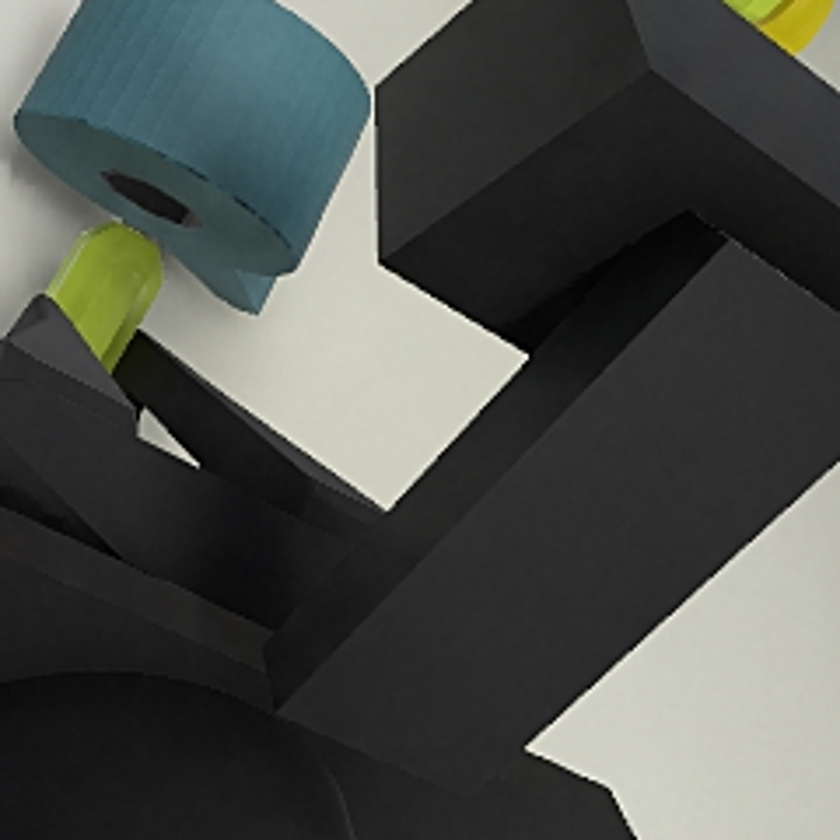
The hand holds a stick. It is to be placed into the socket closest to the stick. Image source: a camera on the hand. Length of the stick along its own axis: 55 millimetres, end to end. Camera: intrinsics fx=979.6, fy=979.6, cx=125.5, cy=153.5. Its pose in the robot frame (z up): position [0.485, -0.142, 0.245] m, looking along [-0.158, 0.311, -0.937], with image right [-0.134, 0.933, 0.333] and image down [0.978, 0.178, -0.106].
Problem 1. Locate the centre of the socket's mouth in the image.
(150, 199)
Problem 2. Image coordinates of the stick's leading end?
(136, 232)
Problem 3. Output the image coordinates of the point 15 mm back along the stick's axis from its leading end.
(98, 297)
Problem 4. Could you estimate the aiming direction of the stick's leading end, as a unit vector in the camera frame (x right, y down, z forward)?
[0.51, -0.86, 0.01]
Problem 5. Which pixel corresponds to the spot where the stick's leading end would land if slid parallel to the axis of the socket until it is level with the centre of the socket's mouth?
(155, 197)
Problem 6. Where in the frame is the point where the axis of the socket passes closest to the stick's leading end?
(132, 234)
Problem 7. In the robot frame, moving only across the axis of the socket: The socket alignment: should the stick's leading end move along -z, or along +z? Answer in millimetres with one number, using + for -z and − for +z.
3.5
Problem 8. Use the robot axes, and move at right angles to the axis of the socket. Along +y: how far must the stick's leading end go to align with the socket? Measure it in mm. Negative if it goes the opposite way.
0.3
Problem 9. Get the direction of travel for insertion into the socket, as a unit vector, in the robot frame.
[-0.93, 0.36, 0.00]
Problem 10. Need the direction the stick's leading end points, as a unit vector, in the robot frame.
[-0.91, 0.32, 0.25]
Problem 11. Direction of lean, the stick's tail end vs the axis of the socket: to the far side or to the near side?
far side
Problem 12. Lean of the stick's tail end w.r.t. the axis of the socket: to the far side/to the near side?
far side
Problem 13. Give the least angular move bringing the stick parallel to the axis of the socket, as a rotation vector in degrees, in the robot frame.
[-5, -13, -2]
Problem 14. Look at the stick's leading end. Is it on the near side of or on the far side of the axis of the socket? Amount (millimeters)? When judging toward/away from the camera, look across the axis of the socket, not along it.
Hard to tell from this view: probably between 14.0 mm to the near side and 0.0 mm. A closer look or another angle would help.
